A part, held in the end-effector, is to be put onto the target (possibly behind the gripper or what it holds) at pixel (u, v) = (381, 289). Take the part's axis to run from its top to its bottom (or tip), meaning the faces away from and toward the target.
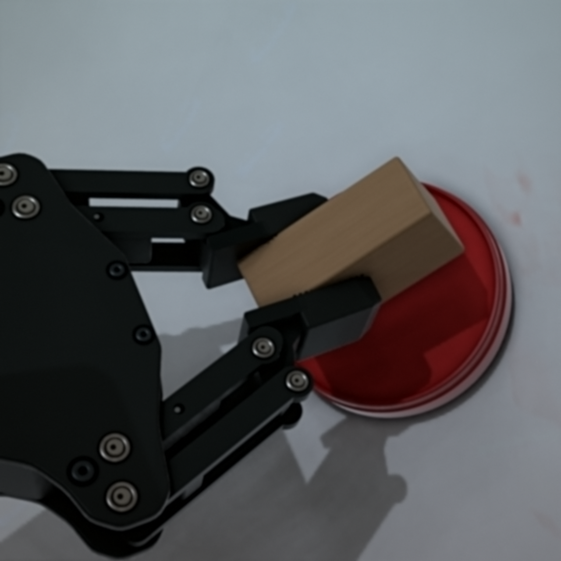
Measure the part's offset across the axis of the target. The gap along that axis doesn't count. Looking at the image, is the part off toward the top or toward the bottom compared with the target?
It's off toward the bottom of the image.

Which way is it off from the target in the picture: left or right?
Right

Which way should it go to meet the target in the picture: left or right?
Left

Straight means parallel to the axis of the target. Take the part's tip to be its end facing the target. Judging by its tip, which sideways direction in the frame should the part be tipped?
Left

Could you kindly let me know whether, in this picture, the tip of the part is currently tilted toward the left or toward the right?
The tip is tilted toward the right.
